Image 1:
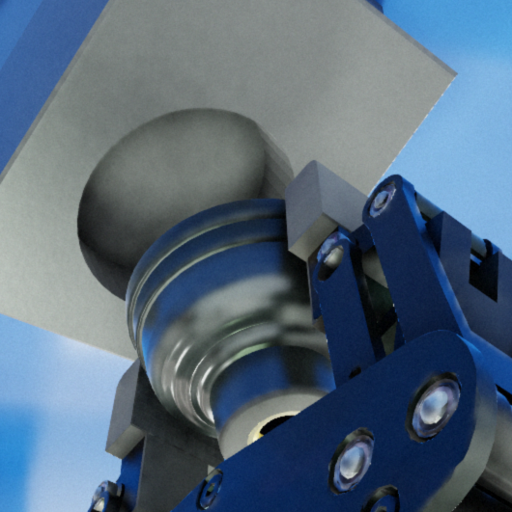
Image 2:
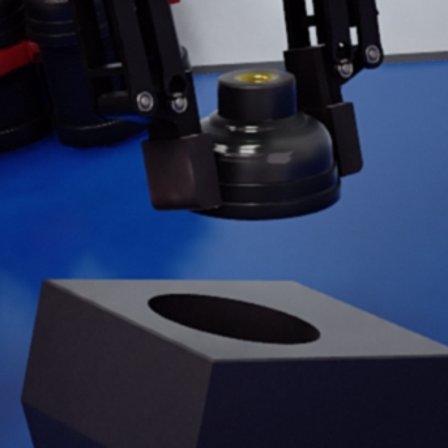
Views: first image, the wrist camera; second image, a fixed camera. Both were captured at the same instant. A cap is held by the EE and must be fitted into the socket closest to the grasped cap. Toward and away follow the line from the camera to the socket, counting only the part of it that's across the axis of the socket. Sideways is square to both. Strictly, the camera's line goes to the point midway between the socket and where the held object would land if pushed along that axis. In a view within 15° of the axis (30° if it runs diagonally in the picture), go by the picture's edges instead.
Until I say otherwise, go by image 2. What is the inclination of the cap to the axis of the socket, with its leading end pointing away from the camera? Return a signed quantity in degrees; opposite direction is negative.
6.2
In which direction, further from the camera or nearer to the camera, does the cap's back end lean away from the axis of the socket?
nearer
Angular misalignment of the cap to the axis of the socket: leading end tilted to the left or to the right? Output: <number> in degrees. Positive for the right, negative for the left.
11.8
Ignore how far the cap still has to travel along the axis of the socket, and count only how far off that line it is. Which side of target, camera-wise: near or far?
Far.
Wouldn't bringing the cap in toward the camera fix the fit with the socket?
Yes
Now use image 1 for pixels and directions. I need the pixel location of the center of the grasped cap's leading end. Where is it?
(248, 295)
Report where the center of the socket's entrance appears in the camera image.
(191, 215)
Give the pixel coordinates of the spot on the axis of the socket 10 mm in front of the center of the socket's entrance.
(207, 239)
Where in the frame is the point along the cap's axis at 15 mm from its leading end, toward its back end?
(265, 357)
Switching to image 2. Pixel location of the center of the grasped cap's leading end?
(258, 198)
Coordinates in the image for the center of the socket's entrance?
(234, 318)
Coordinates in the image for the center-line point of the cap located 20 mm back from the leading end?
(257, 120)
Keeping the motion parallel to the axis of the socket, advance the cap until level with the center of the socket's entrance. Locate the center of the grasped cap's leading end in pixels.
(235, 318)
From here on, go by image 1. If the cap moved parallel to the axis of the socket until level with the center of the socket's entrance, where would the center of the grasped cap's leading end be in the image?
(192, 211)
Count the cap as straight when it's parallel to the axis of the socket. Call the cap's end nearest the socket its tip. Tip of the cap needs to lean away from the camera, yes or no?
Yes
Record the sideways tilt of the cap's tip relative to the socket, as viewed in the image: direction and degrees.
Right, 13.1°
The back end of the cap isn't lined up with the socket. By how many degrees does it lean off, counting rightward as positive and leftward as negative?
-13.1°
